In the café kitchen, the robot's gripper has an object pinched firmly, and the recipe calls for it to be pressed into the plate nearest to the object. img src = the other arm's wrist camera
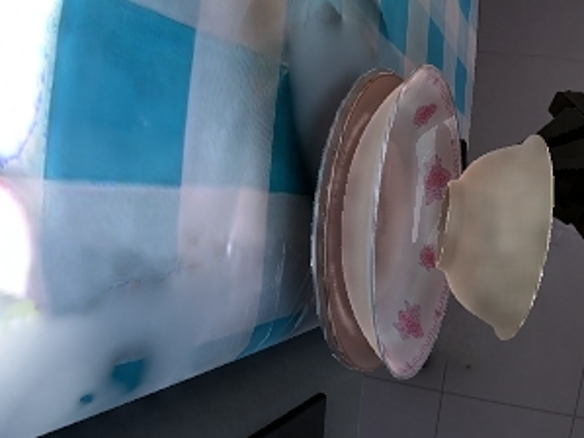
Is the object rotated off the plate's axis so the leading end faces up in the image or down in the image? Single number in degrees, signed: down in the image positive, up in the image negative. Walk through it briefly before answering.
Leading end at [442, 224]
30 mm back along its center line: [495, 233]
If it were straight, that would be at [496, 230]
The difference has a component of 3.1 px down in the image
At about 1.84 px/mm, that's 3.1 / 1.84 = 1.7 mm
Its back end leans asin(1.7 / 30) = 3° that way, so its leading end points up in the image
Final answer: -3
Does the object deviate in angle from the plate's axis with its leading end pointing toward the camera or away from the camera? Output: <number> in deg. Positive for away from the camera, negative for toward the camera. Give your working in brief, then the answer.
If it were straight, the object would be seen about 77° from end-on
It's seen about 96° from end-on
Its back end leans 96 - 77 = 19° away from the camera, so its leading end points toward the camera
Final answer: -19
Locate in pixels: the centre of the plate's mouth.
[428, 221]
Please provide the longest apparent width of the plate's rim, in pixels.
303 px
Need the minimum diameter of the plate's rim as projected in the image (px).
82 px
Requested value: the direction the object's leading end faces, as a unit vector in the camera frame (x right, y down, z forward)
[-0.99, -0.15, 0.05]
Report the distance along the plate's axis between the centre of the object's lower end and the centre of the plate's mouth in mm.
10.5 mm
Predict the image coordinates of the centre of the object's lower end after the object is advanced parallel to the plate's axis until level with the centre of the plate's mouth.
[424, 222]
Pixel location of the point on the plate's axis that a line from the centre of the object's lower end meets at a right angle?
[446, 223]
